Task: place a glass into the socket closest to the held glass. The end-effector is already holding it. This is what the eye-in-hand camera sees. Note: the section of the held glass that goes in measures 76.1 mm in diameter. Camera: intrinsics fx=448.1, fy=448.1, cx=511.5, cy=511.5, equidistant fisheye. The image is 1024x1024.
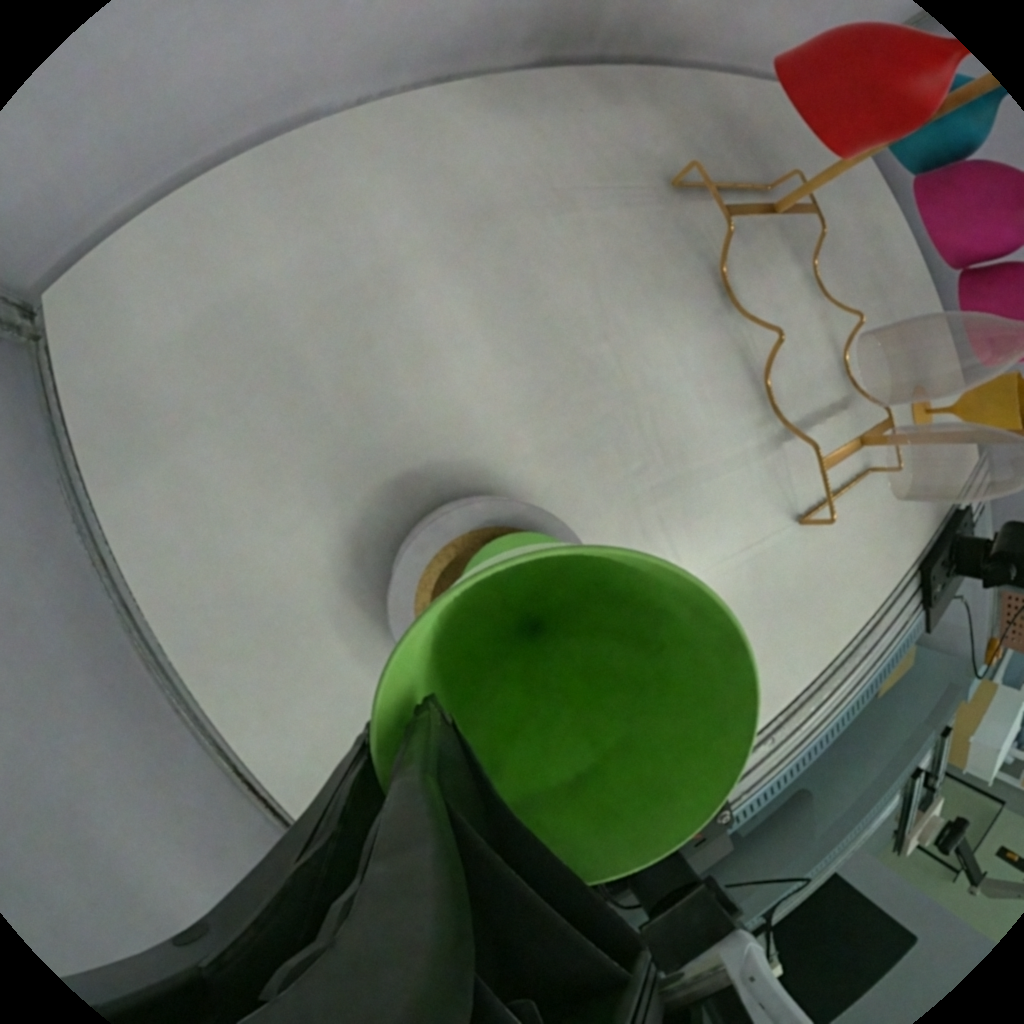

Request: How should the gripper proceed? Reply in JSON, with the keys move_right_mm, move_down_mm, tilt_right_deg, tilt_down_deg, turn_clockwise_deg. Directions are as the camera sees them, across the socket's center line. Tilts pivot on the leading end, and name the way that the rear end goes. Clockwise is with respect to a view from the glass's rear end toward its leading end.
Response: {"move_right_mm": -12.7, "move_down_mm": 9.2, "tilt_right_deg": 11, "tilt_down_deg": 5, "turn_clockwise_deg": 0}
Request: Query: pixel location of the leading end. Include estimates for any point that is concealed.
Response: (526, 600)
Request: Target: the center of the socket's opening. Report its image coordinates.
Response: (497, 608)
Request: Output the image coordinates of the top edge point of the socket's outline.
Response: (497, 541)
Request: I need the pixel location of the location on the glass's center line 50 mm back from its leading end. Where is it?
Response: (533, 620)
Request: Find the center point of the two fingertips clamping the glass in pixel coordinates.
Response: (393, 704)
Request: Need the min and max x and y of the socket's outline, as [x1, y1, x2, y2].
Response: [429, 541, 561, 670]
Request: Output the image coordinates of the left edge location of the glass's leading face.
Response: (457, 601)
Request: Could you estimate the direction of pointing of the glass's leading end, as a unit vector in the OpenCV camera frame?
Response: [-0.04, 0.01, 1.00]
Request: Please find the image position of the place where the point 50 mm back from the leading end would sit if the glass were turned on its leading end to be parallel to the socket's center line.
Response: (554, 628)
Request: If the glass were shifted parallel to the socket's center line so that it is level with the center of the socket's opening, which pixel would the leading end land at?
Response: (518, 592)
